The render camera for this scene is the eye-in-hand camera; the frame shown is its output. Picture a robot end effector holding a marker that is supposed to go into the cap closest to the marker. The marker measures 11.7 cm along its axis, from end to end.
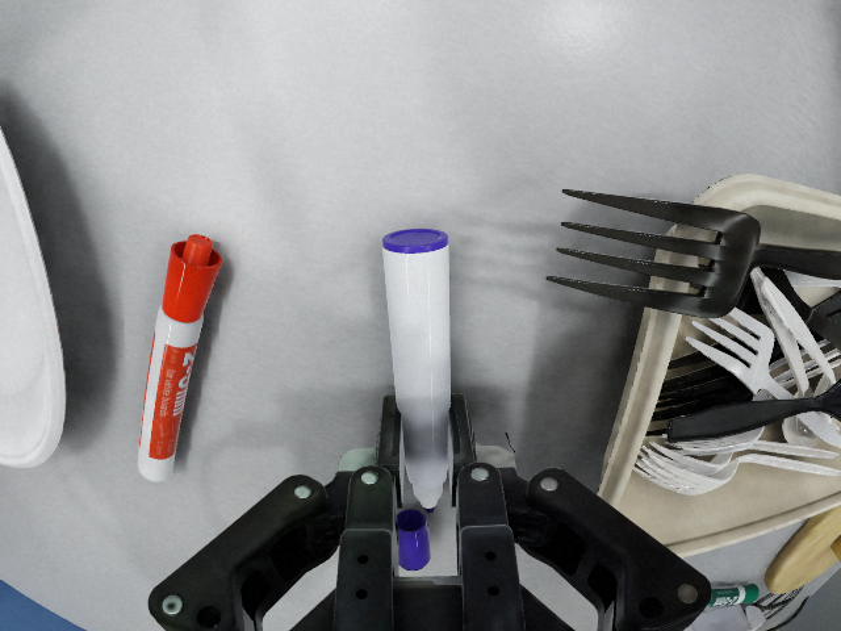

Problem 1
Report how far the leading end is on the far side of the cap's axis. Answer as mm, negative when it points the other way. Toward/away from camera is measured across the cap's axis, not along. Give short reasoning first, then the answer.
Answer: Leading end at (430, 510), cap at (410, 520)
Gap along the axis ≈ 12.8 mm
Pushed straight in, it lands at (430, 528)
Its miss has a component of 9.0 px nearer to the camera
Scale that way ≈ 1.69 px/mm
Offset = 9.0 / 1.69 = 5.3 mm
=> -5.3
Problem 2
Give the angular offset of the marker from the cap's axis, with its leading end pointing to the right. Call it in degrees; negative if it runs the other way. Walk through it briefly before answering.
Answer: Leading end at (430, 510)
50 mm back along its center line: (425, 423)
If it were straight, that would be at (428, 421)
The difference has a component of 2.3 px to the left
At about 2.82 px/mm, that's 2.3 / 2.82 = 0.8 mm
Its rear end leans asin(0.8 / 50) = 1° that way, so its leading end points to the right
=> +1
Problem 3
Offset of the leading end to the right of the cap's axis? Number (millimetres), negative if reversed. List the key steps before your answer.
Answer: Leading end at (430, 510), cap at (410, 520)
Gap along the axis ≈ 12.8 mm
Pushed straight in, it lands at (430, 528)
Its miss has a component of 20.1 px to the right
Scale that way ≈ 2.23 px/mm
Offset = 20.1 / 2.23 = 9.0 mm
=> +9.0
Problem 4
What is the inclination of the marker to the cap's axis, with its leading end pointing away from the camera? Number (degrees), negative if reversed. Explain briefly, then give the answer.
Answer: Leading end at (430, 510)
50 mm back along its center line: (425, 423)
If it were straight, that would be at (428, 421)
The difference has a component of 2.0 px nearer to the camera
At about 1.75 px/mm, that's 2.0 / 1.75 = 1.1 mm
Its rear end leans asin(1.1 / 50) = 1° that way, so its leading end points further from the camera
=> +1
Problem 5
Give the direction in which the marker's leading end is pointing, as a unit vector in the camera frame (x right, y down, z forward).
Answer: [0.05, 0.90, 0.44]
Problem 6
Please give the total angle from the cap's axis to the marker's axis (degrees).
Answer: 2°
